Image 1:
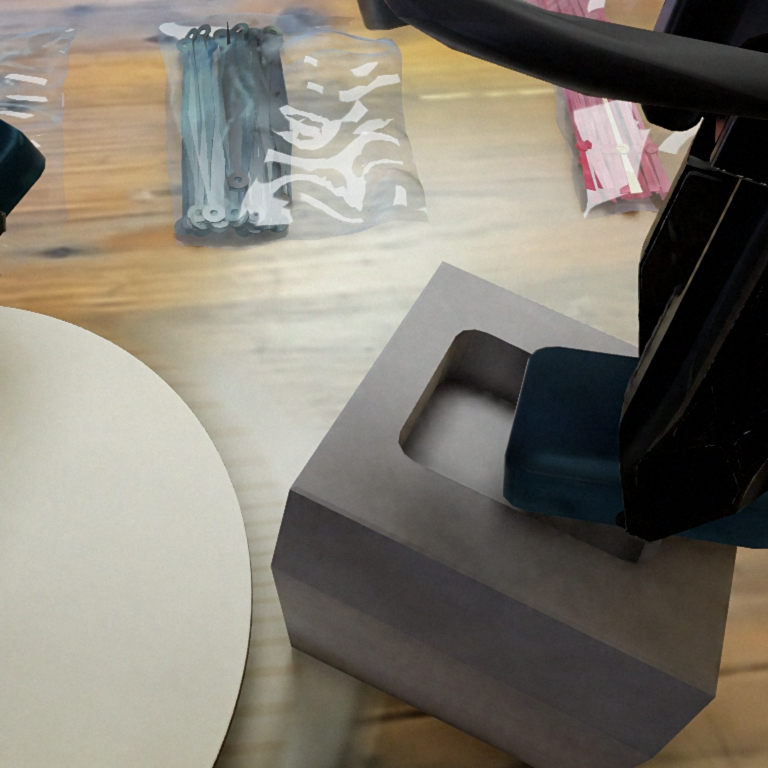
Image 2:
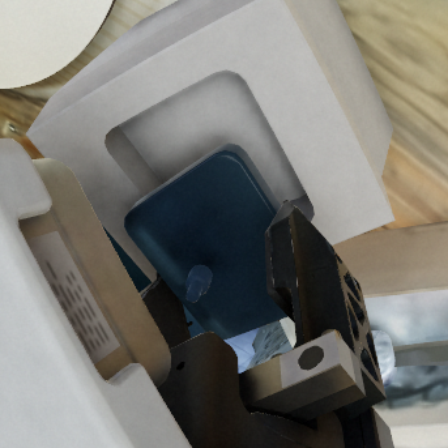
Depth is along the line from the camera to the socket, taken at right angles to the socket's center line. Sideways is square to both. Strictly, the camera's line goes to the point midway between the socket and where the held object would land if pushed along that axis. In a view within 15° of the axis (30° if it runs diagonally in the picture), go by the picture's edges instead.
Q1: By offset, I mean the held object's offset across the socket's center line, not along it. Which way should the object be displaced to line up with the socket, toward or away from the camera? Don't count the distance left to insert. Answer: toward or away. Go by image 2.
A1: toward
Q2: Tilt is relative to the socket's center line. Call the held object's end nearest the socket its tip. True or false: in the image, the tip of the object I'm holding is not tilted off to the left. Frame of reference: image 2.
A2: True
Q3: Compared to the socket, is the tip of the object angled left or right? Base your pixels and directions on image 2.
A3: Right.
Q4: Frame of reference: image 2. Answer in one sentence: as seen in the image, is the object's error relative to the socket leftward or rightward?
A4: Its error is rightward.
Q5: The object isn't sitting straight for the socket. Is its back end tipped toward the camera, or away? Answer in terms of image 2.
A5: Toward
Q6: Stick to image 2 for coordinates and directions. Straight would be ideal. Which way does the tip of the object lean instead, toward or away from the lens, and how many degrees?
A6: Away from the lens, 14.6°
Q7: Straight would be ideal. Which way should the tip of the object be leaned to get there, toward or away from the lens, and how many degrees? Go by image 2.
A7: Toward the lens, 14.6°
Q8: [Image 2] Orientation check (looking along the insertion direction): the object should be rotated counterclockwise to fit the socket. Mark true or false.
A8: False
